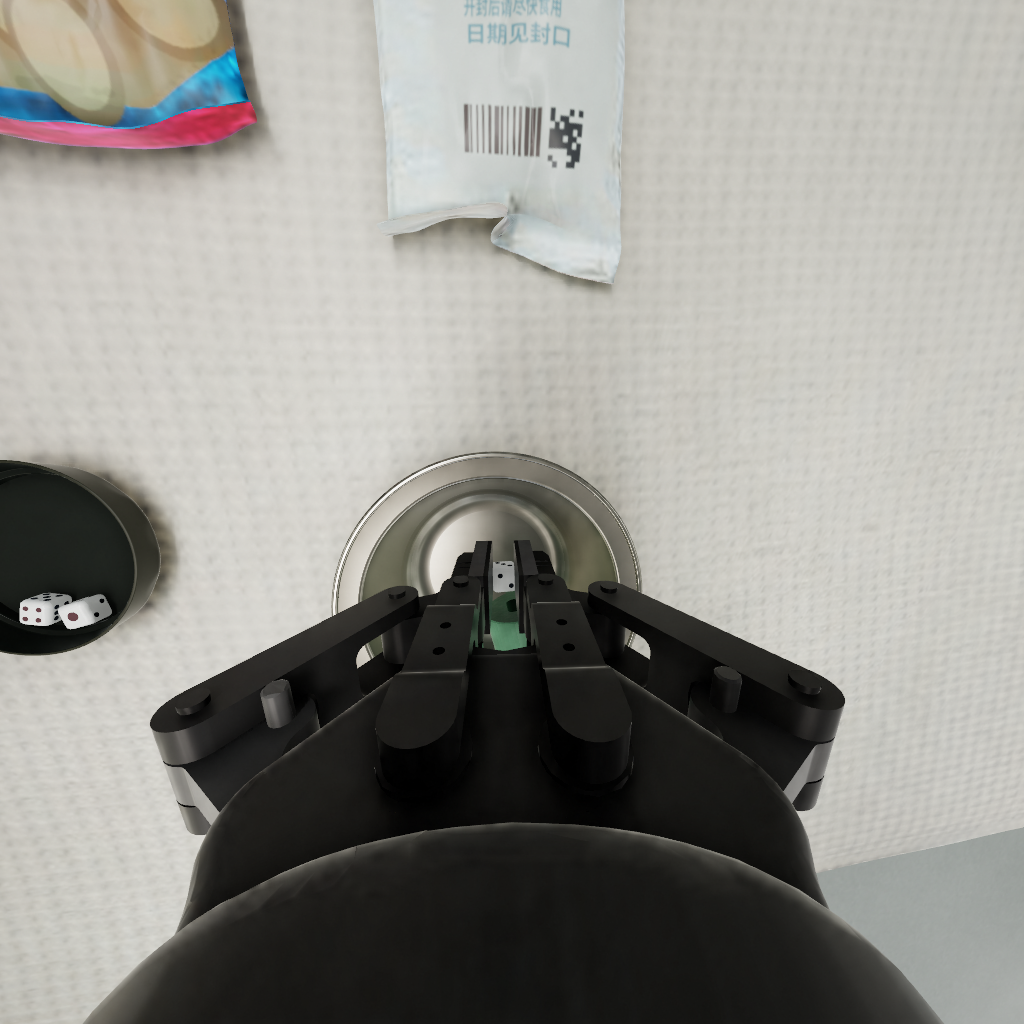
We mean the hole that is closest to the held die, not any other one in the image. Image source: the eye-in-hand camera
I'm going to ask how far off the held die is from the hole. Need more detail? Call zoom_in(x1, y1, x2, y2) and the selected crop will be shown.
zoom_in(460, 530, 560, 630)
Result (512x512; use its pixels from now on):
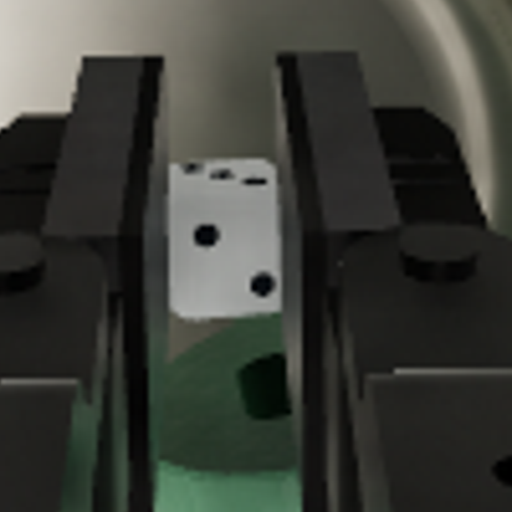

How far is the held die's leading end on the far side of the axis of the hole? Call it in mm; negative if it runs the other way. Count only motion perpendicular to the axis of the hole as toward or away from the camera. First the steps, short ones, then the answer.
Leading end at (225, 298), hole at (310, 374)
Gap along the axis ≈ 7.9 mm
Pushed straight in, it lands at (247, 381)
Its miss has a component of 10.2 px to the far side
Scale that way ≈ 4.93 px/mm
Offset = 10.2 / 4.93 = 2.1 mm
Final answer: 2.1

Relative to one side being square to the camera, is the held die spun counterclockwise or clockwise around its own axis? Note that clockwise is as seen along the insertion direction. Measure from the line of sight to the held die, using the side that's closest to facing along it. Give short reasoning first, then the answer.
Across its leading end, its midline runs from (163, 304) to (287, 293)
Square to the camera, that would run from (162, 300) to (288, 297)
So it's rolled about 9° counterclockwise
Final answer: Counterclockwise

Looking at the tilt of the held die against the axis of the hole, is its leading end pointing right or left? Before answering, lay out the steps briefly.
Leading end at (225, 298)
10 mm back along its center line: (223, 188)
If it were straight, that would be at (197, 192)
The difference has a component of 26.1 px right
At about 11.68 px/mm, that's 26.1 / 11.68 = 2.2 mm
Its rear end leans asin(2.2 / 10) = 13° that way, so its leading end points left
Final answer: Left

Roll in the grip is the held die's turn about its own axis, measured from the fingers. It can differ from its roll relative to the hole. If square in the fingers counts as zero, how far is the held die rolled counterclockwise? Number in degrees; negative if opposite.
9

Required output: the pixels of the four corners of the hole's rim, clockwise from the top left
(232, 366), (366, 327), (393, 384), (249, 426)

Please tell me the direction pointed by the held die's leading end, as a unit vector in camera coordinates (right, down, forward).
[0.02, 0.98, 0.18]

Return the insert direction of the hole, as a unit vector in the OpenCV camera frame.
[0.24, 0.95, 0.19]
